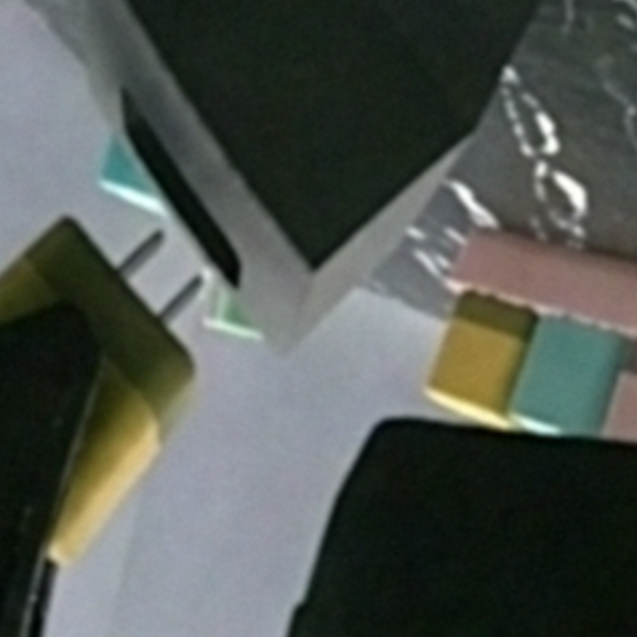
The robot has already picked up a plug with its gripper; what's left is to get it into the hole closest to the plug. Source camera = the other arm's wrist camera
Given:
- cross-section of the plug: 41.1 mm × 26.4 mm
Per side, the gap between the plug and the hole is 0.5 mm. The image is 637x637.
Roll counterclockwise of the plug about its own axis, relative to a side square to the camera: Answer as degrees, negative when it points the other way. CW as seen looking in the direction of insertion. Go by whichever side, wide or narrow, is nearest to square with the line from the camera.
18.8
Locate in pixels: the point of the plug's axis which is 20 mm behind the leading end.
[118, 322]
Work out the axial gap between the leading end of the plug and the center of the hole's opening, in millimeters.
4.3 mm
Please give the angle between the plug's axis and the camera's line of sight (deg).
70.2 deg
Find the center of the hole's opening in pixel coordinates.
[176, 192]
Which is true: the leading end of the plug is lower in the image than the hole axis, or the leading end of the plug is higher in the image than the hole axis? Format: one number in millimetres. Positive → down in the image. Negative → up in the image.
10.2
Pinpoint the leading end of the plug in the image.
[182, 257]
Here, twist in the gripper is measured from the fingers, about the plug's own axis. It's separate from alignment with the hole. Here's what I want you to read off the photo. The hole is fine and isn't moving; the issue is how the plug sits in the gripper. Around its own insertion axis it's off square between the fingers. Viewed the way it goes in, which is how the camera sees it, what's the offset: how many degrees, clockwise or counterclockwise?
7.8 degrees counterclockwise
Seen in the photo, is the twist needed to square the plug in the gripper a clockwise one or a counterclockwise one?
It's a clockwise twist.
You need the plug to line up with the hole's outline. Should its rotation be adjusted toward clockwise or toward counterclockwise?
It should be adjusted toward clockwise.
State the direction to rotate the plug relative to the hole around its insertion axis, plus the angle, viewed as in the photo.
clockwise, 6.1°
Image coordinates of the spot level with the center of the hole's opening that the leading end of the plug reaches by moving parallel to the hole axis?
[197, 243]
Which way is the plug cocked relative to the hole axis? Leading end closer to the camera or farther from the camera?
farther
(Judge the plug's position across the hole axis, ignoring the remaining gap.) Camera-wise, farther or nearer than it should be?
Farther
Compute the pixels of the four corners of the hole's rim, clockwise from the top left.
[118, 74], [244, 258], [238, 297], [123, 135]
